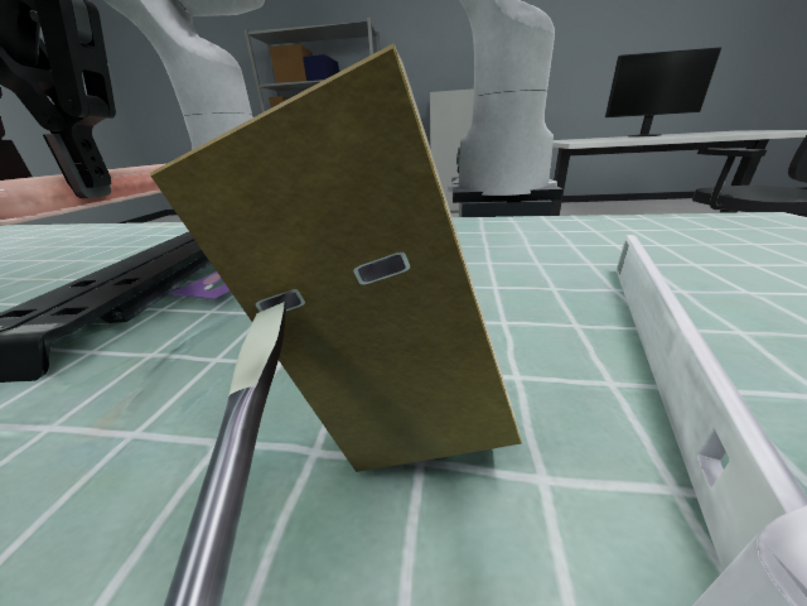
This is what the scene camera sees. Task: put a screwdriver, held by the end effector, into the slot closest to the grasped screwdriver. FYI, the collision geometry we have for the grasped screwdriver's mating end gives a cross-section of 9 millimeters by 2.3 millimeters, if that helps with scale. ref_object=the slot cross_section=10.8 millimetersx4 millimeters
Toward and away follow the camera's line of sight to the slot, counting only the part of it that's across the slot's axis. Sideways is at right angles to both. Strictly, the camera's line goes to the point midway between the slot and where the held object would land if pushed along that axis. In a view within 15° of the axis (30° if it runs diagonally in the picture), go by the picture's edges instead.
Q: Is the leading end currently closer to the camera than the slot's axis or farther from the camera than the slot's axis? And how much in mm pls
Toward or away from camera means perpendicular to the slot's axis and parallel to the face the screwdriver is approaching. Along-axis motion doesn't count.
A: Farther, 1.1 mm
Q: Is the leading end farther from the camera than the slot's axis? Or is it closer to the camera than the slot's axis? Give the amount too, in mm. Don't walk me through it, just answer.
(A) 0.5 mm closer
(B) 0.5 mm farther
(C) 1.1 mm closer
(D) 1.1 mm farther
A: D
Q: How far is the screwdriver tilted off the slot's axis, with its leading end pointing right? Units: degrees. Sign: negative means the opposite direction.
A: -17
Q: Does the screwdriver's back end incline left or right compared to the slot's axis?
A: Right
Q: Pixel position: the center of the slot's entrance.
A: [280, 303]
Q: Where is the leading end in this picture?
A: [271, 309]
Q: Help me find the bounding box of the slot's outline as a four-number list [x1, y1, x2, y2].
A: [257, 290, 302, 316]
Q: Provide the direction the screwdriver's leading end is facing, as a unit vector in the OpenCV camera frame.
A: [-0.17, -0.59, 0.79]
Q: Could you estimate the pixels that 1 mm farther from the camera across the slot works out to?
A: 3.3
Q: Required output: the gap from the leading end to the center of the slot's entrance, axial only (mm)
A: 2.3 mm
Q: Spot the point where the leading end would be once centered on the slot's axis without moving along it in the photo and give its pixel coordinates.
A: [276, 308]
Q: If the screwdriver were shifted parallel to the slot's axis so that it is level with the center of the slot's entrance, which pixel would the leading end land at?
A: [275, 304]
